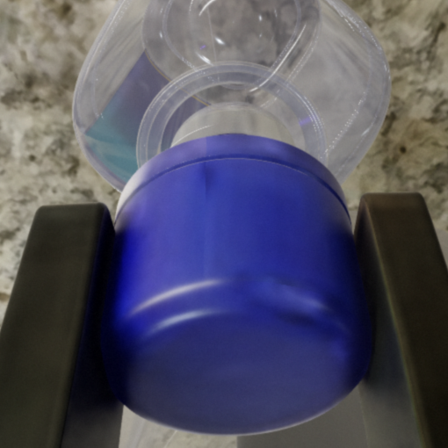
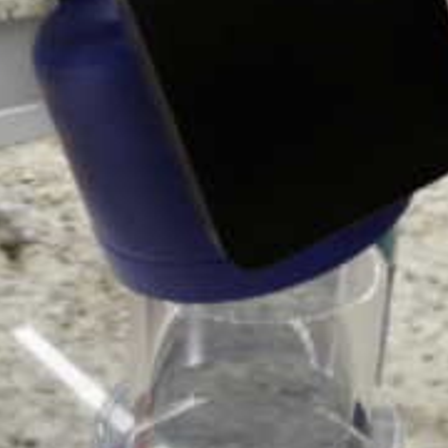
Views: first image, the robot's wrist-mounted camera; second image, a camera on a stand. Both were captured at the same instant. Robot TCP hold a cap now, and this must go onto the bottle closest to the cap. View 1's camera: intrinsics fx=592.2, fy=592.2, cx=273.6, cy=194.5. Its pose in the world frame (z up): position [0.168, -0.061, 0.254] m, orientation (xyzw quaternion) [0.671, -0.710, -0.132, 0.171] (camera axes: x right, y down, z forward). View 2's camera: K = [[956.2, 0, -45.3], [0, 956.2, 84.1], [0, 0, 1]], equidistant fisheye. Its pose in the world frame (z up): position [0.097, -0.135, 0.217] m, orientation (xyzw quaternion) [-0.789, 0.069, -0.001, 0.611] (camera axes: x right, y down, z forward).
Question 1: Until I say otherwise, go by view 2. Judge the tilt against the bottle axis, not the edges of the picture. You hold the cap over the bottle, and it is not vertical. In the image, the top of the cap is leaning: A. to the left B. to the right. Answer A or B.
A

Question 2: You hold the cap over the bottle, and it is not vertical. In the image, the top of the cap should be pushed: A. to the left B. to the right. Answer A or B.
B

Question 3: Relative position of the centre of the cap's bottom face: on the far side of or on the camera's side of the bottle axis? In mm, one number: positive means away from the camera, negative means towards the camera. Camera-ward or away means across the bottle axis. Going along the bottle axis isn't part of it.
0

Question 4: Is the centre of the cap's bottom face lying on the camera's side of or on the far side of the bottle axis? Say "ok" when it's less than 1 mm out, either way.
ok

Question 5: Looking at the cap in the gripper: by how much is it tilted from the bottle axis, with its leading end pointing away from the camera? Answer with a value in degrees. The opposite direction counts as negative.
7.1

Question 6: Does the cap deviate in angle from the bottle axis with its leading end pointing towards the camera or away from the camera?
Away
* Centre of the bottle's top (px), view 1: (234, 204)
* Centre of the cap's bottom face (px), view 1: (233, 224)
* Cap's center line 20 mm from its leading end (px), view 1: (236, 354)
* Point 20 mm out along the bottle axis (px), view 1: (234, 280)
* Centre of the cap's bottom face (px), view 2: (259, 204)
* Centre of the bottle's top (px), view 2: (258, 263)
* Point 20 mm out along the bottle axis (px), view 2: (262, 58)
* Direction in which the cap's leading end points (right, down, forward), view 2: [0.38, 0.89, 0.26]
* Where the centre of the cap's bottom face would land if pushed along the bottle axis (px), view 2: (257, 263)
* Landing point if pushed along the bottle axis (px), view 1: (233, 205)
